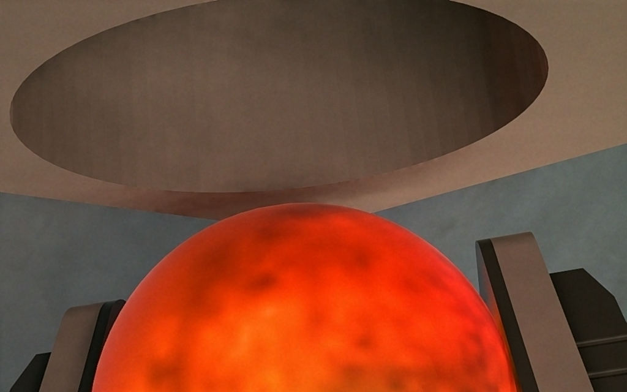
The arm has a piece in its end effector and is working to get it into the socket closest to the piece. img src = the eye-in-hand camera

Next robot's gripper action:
Swing the piece's rear end 3° to the left and 13° toward the viewer, pivoting on its leading end. Shift the piece 2.0 mm to the right and 13.9 mm toward the viewer. Then guide it straight in.
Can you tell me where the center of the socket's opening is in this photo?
(285, 123)
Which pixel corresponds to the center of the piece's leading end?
(274, 205)
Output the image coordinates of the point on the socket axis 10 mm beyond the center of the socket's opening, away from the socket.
(295, 220)
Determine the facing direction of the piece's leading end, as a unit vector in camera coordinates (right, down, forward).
[-0.15, -0.99, 0.02]
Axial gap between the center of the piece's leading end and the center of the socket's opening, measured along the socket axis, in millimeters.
4.9 mm
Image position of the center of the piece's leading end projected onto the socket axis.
(289, 170)
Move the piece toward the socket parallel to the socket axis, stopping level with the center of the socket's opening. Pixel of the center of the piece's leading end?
(270, 165)
